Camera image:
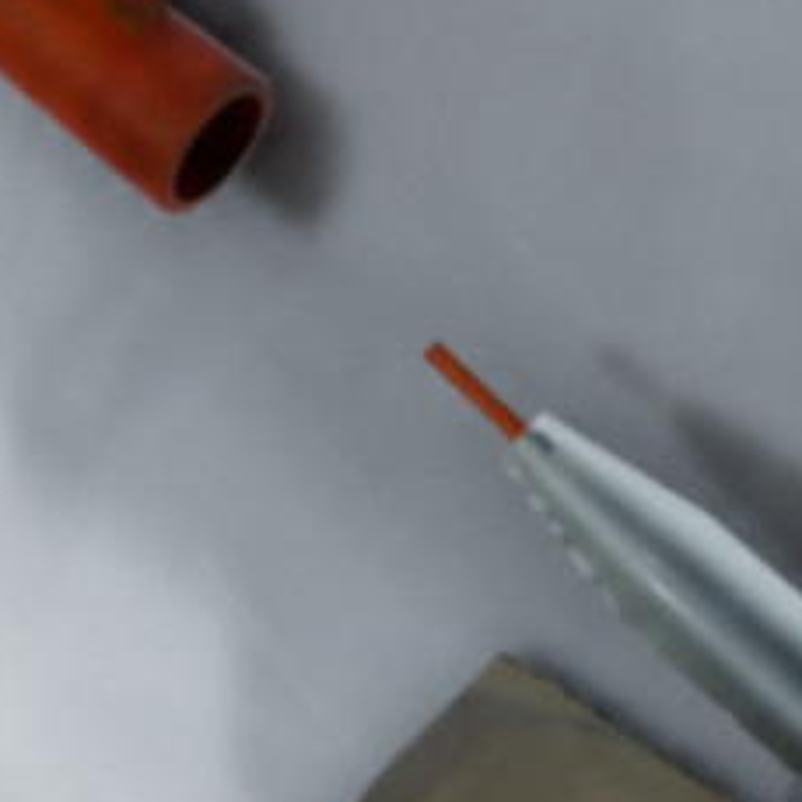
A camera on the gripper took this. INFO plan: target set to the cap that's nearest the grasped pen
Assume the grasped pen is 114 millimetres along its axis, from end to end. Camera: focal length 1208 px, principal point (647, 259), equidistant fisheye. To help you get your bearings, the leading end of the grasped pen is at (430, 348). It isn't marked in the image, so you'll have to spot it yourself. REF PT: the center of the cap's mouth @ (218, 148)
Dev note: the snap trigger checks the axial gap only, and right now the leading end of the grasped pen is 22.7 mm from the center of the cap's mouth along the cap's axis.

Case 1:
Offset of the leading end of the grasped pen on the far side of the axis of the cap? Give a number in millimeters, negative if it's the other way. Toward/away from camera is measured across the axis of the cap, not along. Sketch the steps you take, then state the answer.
Leading end at (430, 348), cap at (218, 148)
Gap along the axis ≈ 22.7 mm
Pushed straight in, it lands at (169, 147)
Its miss has a component of 40.1 px closer to the camera
Scale that way ≈ 5.54 px/mm
Offset = 40.1 / 5.54 = 7.2 mm
So: -7.2
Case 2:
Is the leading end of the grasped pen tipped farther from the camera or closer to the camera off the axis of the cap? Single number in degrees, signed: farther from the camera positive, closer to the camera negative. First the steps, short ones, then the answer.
If it were straight, the grasped pen would be seen about 81° from end-on
It's seen about 81° from end-on
Its back end leans 81 - 81 = 0°
So: 0
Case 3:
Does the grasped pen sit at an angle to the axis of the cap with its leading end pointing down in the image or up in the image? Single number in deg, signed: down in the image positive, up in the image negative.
-7
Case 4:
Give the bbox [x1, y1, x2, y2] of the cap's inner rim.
[173, 93, 261, 202]
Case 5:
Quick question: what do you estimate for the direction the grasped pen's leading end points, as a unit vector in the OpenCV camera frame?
[-0.73, -0.67, 0.07]
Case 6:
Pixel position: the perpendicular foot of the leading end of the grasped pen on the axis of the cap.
(461, 332)
